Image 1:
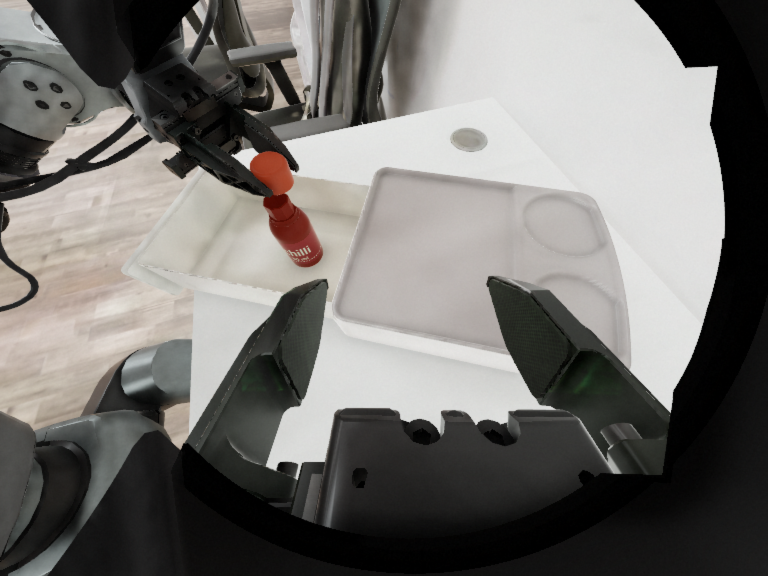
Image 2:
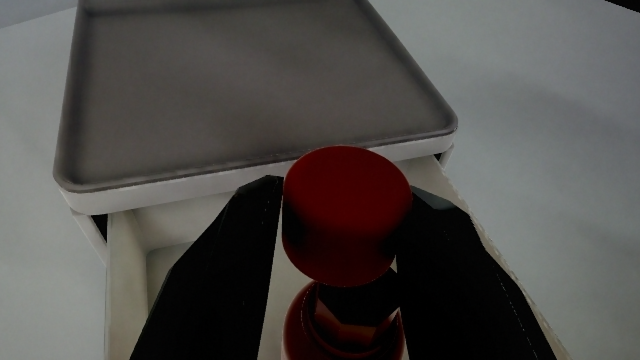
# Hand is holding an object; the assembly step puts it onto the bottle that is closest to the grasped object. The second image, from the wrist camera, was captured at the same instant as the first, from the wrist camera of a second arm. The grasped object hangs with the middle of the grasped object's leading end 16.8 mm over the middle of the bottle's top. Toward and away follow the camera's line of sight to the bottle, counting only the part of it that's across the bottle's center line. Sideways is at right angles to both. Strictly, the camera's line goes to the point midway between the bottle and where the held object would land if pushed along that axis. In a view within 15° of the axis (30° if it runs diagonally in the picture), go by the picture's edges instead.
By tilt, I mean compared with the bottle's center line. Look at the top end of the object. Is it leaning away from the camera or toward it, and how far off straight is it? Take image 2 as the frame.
Away from the camera, 5 degrees
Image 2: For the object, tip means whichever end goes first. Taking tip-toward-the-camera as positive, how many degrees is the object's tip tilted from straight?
5 degrees
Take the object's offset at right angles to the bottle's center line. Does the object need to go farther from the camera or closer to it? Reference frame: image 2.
Closer to the camera, by 3 mm.
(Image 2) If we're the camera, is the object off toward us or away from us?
away from us
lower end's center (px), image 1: (277, 182)
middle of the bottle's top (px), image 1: (275, 200)
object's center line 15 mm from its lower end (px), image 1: (270, 168)
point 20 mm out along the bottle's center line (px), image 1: (265, 183)
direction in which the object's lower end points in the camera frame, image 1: [-0.05, 0.37, 0.93]
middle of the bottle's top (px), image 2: (359, 285)
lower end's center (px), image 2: (339, 237)
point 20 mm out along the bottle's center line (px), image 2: (371, 248)
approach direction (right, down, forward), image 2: [-0.08, 0.66, 0.75]
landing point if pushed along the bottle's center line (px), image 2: (332, 268)
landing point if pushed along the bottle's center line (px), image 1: (284, 196)
